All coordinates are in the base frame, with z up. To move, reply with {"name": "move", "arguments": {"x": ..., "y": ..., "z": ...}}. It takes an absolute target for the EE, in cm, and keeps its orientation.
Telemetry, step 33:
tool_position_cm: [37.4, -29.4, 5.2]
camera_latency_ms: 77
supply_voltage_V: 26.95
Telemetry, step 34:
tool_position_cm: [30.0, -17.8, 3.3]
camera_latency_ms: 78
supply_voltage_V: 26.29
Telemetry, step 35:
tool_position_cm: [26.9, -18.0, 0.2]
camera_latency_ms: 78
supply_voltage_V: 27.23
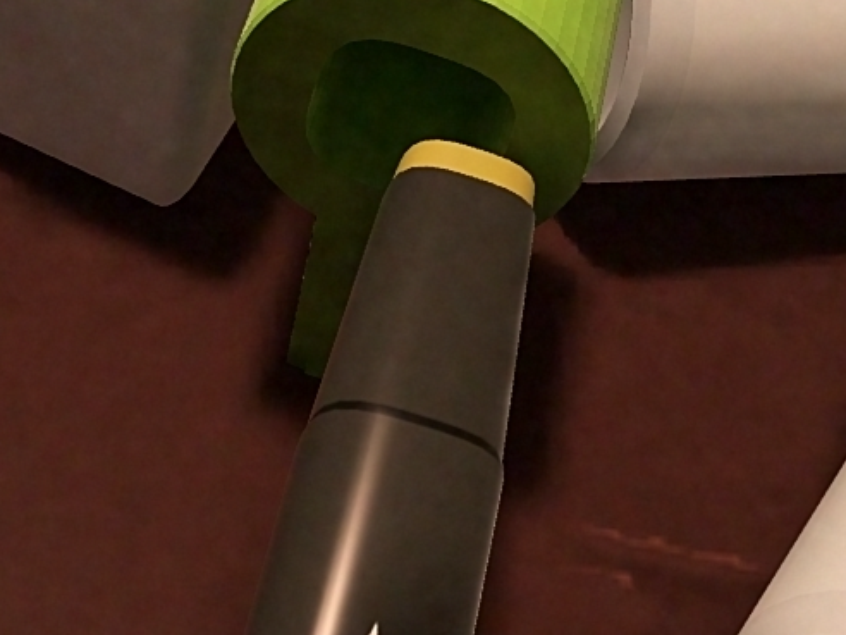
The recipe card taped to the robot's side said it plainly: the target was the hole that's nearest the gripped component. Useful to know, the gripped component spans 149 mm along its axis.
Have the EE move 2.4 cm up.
{"name": "move", "arguments": {"x": 26.9, "y": -18.0, "z": 2.6}}
